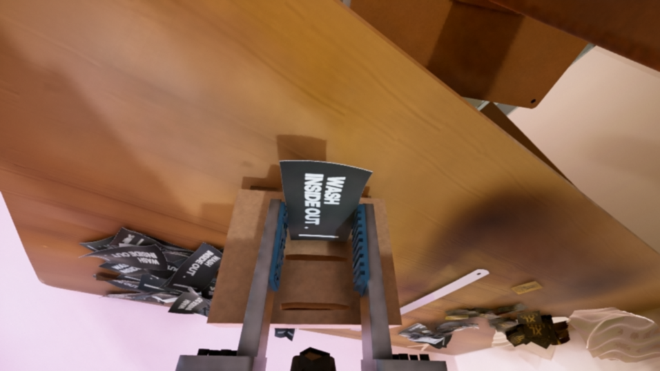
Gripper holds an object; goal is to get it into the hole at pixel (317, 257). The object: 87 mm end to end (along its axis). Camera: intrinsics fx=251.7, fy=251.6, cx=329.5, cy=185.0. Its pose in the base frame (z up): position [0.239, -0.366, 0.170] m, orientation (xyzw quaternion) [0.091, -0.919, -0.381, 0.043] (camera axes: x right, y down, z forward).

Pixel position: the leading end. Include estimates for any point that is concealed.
(318, 240)

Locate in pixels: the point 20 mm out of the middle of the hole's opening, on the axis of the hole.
(320, 247)

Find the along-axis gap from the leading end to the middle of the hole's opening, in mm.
1.9

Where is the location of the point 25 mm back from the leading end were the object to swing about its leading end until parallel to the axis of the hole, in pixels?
(322, 226)

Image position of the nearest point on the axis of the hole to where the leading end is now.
(317, 256)

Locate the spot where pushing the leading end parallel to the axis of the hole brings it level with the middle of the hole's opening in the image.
(318, 241)

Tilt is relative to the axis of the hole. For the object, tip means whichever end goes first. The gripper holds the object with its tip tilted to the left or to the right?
The tip is tilted to the right.

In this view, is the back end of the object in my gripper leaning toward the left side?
Yes

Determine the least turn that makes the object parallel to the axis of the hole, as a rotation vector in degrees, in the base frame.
[0, -1, -4]

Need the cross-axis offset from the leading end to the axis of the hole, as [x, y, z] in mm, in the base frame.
[0.3, 2.3, 11.4]

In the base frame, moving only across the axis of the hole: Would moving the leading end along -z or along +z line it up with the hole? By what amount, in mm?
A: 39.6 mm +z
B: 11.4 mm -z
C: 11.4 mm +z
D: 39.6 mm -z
C

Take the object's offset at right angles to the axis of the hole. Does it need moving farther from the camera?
No.

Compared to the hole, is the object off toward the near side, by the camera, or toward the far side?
Toward the far side, 11.4 mm.

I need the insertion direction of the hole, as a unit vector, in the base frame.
[-0.07, 0.98, -0.20]
